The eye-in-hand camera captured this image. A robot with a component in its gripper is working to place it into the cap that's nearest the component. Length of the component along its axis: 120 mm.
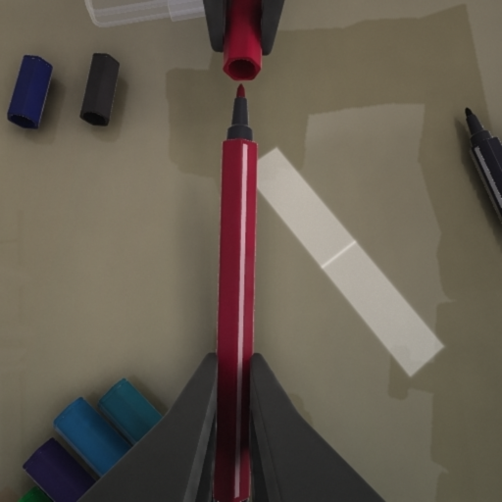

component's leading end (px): [241, 83]
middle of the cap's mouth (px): [241, 69]
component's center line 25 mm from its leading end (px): [239, 170]
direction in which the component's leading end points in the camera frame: [0.02, -1.00, 0.03]
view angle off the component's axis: 64°
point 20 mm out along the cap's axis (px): [239, 129]
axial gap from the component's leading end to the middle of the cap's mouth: 8 mm
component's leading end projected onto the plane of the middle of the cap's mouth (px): [242, 60]
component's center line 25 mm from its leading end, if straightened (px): [237, 164]
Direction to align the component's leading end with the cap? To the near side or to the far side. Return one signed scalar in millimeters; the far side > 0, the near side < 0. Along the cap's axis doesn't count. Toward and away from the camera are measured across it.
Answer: +4
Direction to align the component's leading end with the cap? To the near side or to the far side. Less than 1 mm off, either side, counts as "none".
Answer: far side
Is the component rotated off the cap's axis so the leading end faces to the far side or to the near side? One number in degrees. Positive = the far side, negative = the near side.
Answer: -11
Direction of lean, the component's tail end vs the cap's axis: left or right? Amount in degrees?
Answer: 1° right
